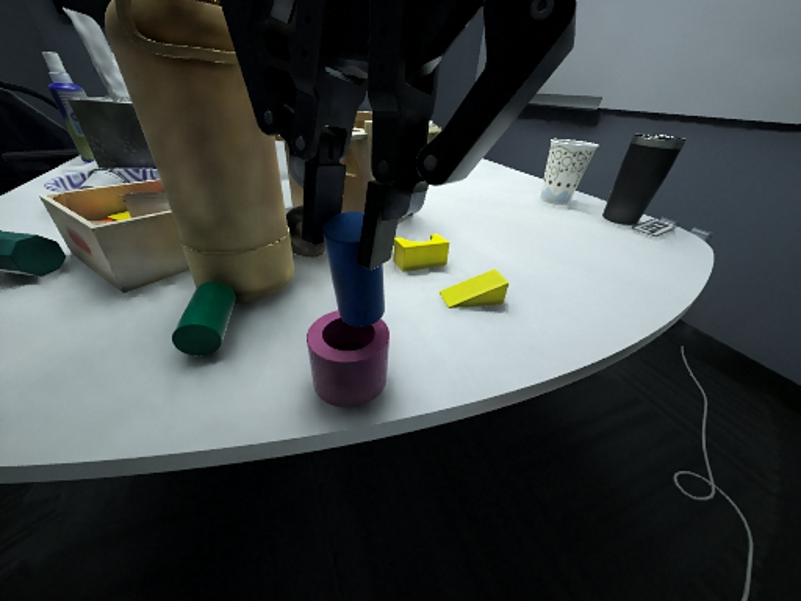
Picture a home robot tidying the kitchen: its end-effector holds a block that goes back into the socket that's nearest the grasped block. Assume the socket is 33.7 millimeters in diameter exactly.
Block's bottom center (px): (362, 310)
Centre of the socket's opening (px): (348, 332)
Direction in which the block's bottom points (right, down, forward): [-0.02, 0.70, 0.71]
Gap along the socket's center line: 14 mm
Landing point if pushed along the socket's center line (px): (362, 326)
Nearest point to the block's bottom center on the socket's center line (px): (348, 315)

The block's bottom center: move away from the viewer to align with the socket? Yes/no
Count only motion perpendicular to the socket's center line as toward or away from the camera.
No

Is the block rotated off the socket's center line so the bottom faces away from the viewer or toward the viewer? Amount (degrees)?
10° away

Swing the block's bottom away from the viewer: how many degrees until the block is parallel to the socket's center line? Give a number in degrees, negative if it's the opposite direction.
-10
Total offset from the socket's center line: 10 mm
